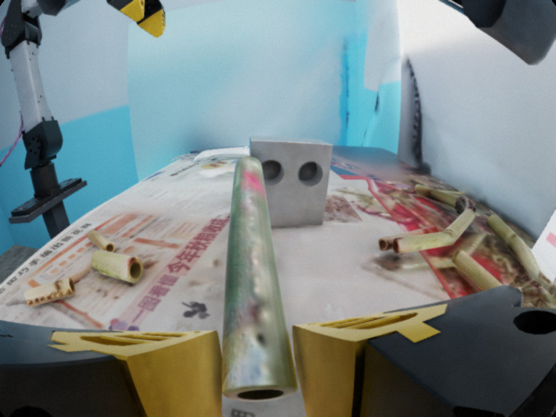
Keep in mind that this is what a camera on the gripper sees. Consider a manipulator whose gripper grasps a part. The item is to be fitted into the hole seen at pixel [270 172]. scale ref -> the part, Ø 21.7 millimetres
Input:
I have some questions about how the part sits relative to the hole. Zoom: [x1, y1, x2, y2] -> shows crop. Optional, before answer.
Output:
[180, 120, 320, 260]
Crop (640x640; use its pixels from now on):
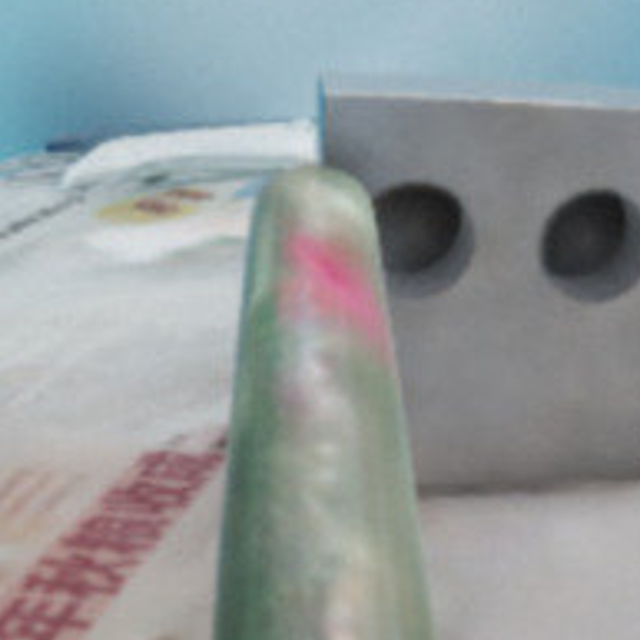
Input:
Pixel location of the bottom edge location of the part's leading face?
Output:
(314, 277)
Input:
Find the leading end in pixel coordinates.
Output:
(312, 221)
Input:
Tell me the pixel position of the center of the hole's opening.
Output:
(414, 241)
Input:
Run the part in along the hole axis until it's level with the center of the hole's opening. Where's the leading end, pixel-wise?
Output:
(310, 203)
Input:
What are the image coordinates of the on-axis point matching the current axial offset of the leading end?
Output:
(423, 262)
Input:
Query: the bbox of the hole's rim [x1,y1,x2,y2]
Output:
[353, 182, 475, 299]
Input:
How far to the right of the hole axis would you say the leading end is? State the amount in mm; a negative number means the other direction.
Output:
-19.8
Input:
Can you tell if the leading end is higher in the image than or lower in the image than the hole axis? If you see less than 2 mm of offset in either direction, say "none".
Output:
Higher
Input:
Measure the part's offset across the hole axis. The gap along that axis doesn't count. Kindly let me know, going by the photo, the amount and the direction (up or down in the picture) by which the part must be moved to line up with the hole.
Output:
Down, 8.5 mm
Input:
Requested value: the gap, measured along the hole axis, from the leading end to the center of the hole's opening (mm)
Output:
15.4 mm
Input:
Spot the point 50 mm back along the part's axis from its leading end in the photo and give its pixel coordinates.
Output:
(315, 362)
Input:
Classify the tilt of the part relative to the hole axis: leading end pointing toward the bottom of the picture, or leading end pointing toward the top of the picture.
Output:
Up
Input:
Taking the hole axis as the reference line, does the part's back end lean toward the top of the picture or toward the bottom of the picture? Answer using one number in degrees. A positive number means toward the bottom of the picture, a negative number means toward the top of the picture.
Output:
9.3
